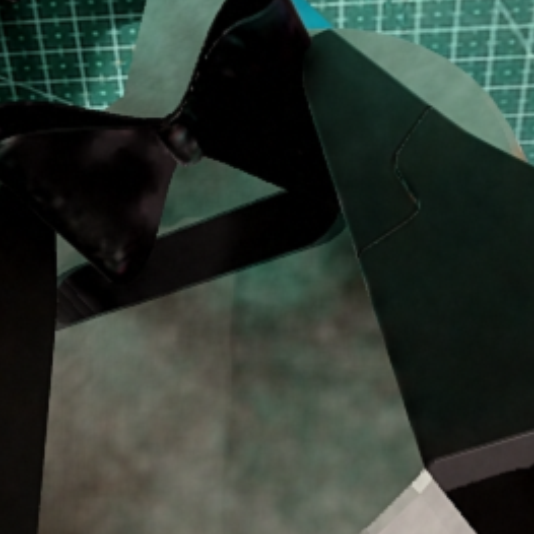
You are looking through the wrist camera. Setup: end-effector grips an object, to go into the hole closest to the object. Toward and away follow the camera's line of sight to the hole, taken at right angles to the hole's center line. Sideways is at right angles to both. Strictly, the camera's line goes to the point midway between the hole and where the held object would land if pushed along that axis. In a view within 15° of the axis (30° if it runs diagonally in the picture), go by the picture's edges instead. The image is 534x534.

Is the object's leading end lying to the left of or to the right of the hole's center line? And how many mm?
8.5 mm right
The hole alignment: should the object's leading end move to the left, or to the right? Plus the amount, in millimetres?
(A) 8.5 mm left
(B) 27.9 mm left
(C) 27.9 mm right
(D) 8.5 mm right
A
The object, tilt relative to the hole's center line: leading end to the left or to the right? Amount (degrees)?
1° right
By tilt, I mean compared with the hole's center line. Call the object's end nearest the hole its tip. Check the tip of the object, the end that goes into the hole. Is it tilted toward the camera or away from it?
Away from it
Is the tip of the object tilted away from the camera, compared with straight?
Yes
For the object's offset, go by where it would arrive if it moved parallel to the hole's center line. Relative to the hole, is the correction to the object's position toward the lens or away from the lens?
Away from the lens
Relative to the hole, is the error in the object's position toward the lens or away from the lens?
Toward the lens
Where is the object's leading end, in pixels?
[235, 223]
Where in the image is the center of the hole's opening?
[187, 256]
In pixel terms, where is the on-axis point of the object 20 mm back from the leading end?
[167, 134]
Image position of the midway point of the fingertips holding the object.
[175, 119]
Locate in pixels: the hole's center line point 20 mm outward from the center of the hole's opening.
[118, 168]
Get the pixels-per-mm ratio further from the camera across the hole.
4.5
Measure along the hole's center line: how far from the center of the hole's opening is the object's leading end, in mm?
3.1 mm
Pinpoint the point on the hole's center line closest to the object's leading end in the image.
[177, 243]
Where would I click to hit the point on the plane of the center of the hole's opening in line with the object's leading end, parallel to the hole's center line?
[245, 236]
